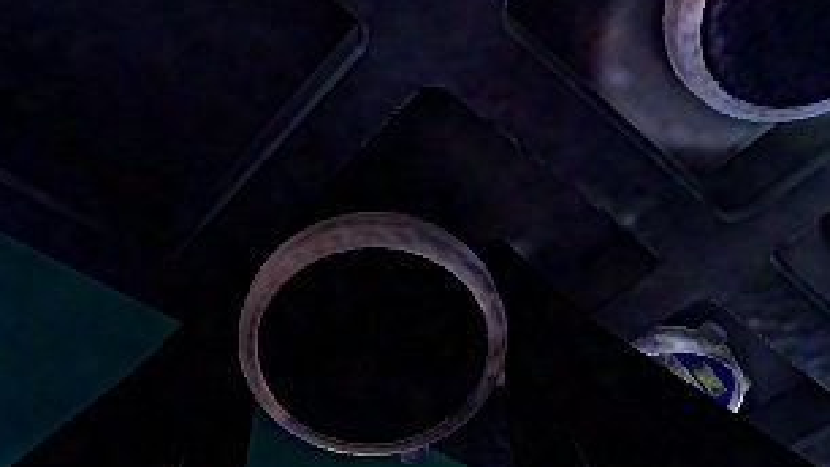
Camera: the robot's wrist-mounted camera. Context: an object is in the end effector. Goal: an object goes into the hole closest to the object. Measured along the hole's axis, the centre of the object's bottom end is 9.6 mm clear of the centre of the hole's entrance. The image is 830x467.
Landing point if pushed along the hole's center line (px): [371, 279]
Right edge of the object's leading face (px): [496, 307]
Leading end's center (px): [372, 320]
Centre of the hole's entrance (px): [446, 280]
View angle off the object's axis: 38°
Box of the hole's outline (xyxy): [217, 76, 674, 420]
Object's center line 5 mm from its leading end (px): [373, 339]
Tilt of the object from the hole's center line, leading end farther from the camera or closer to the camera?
Farther
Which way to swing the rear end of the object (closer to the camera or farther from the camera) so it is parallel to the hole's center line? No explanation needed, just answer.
Farther
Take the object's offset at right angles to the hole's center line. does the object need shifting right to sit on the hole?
yes
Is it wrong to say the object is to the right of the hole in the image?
Yes
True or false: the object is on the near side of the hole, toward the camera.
True
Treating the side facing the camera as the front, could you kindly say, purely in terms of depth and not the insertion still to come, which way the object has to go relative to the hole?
Toward the back
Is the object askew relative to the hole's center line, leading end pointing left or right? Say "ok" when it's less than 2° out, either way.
ok
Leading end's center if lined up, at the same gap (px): [453, 321]
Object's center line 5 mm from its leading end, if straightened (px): [373, 344]
